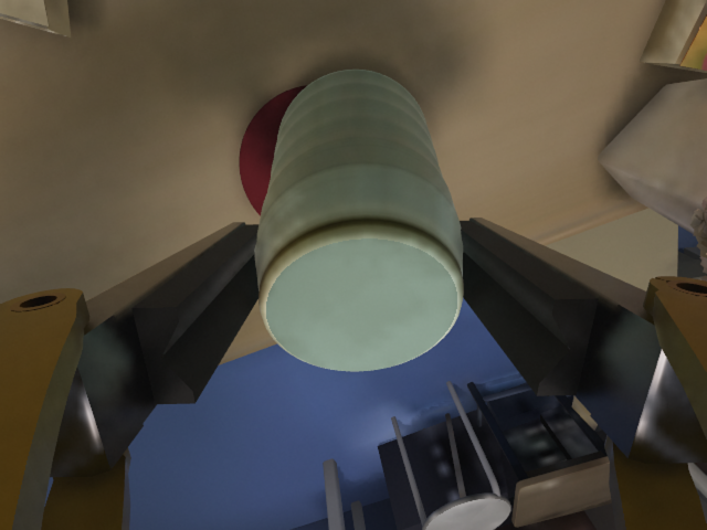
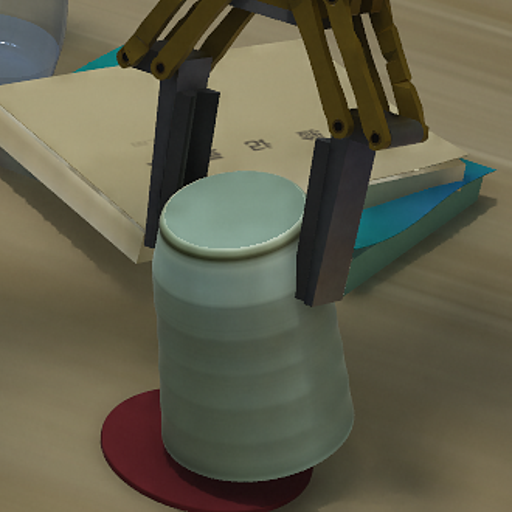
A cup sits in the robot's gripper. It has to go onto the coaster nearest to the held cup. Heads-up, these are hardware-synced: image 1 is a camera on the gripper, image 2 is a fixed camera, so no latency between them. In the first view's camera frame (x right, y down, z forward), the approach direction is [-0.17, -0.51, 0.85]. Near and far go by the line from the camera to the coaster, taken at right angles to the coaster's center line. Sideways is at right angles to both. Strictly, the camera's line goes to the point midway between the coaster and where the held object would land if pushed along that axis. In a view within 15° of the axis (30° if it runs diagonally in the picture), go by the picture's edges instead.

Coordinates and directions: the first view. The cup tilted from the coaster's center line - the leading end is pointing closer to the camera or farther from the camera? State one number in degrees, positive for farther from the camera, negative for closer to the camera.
-6

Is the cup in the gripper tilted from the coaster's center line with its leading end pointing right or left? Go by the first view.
right

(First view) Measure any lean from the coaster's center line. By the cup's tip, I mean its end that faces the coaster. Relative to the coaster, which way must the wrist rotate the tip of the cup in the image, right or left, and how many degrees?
Left, 11 degrees

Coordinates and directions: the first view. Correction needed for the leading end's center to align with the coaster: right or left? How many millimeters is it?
19 mm left

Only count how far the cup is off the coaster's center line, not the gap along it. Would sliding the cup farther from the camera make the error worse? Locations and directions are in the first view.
No

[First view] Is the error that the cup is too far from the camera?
No
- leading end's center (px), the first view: (353, 156)
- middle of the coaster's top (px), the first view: (323, 173)
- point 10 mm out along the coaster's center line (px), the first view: (324, 178)
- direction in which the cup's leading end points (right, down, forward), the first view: [-0.04, -0.66, 0.75]
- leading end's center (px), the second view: (258, 424)
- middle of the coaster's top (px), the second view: (207, 446)
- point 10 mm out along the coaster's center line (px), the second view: (210, 427)
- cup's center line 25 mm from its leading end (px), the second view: (253, 377)
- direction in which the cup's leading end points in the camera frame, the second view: [0.09, 0.84, 0.54]
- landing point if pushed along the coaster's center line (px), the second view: (253, 452)
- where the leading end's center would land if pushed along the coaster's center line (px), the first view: (349, 150)

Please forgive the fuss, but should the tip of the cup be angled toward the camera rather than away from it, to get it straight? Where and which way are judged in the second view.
Yes

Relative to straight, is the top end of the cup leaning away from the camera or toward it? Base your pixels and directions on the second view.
It leans 4 degrees toward the camera.

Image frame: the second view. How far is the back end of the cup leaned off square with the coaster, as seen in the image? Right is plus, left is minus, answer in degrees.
-12°

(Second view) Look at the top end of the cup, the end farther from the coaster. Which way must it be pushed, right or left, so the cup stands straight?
Right
